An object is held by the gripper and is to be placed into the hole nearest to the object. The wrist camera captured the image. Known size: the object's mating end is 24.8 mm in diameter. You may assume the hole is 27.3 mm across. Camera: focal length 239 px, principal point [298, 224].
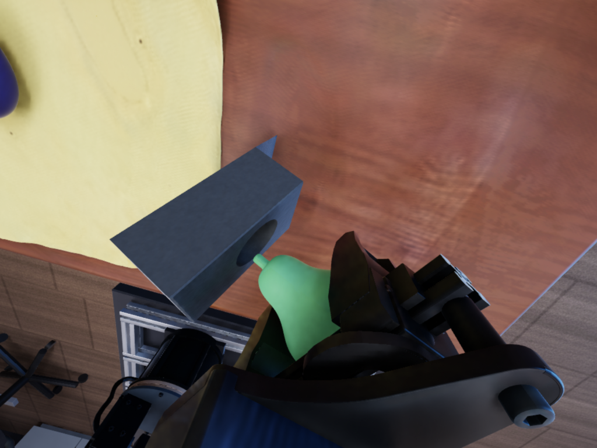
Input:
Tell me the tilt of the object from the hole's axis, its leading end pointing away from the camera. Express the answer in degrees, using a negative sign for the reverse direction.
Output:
-1

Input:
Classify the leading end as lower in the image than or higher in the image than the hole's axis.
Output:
Lower

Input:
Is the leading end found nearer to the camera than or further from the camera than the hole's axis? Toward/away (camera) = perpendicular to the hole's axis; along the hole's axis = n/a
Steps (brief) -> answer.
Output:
Leading end at [255, 256], hole at [257, 243]
Gap along the axis ≈ 4.1 mm
Pushed straight in, it lands at [248, 250]
Its miss has a component of 2.0 px nearer to the camera
Scale that way ≈ 0.62 px/mm
Offset = 2.0 / 0.62 = 3.2 mm
=> Nearer

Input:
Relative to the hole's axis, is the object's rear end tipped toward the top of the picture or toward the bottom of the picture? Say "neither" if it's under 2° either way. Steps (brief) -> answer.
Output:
Leading end at [255, 256]
30 mm back along its center line: [309, 301]
If it were straight, that would be at [309, 301]
The difference has a component of 0.3 px toward the top of the picture
At about 2.46 px/mm, that's 0.3 / 2.46 = 0.1 mm
Its rear end leans asin(0.1 / 30) = 0° that way
=> neither
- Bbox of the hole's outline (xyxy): [236, 219, 277, 266]
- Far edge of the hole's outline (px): [263, 248]
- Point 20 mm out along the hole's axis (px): [291, 270]
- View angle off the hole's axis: 74°
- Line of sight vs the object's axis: 76°
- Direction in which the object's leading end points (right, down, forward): [-0.78, -0.60, 0.19]
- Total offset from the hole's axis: 6.1 mm
